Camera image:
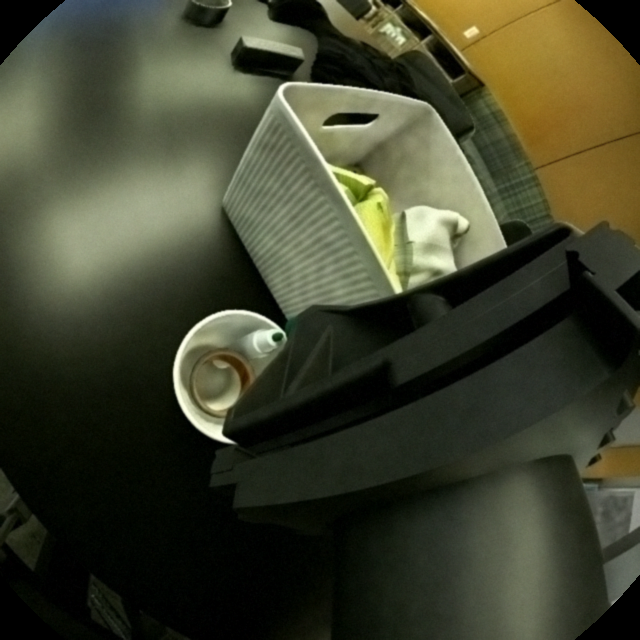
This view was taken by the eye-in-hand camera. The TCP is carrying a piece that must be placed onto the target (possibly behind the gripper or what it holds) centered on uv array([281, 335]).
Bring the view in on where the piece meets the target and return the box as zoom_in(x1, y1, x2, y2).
zoom_in(250, 270, 350, 370)
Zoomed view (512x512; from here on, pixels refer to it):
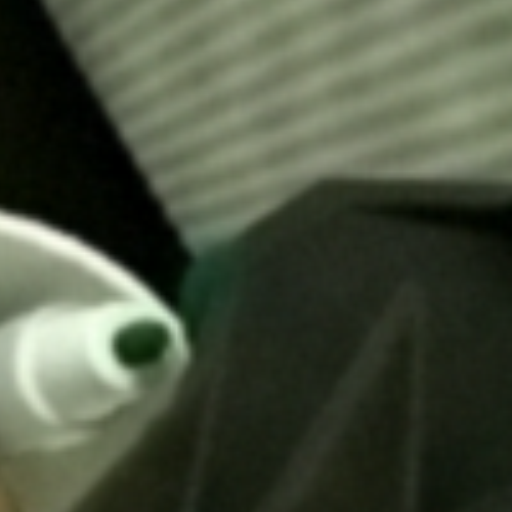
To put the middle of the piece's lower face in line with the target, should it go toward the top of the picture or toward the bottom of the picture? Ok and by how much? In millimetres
0.3 mm down
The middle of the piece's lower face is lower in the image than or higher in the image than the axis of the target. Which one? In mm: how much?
0.3 mm higher
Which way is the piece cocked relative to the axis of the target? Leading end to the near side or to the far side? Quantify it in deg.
9° to the near side
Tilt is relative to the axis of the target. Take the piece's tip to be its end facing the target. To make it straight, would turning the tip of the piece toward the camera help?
No
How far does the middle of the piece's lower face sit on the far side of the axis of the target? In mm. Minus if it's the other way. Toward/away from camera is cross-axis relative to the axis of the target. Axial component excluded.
+4.4
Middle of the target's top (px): [160, 336]
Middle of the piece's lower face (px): [238, 317]
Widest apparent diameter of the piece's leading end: 156 px
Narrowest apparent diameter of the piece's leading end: 119 px
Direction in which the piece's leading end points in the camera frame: [-0.69, 0.18, 0.70]
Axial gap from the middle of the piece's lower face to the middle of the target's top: 10.6 mm
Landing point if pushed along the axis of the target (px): [192, 327]
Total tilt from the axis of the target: 9°
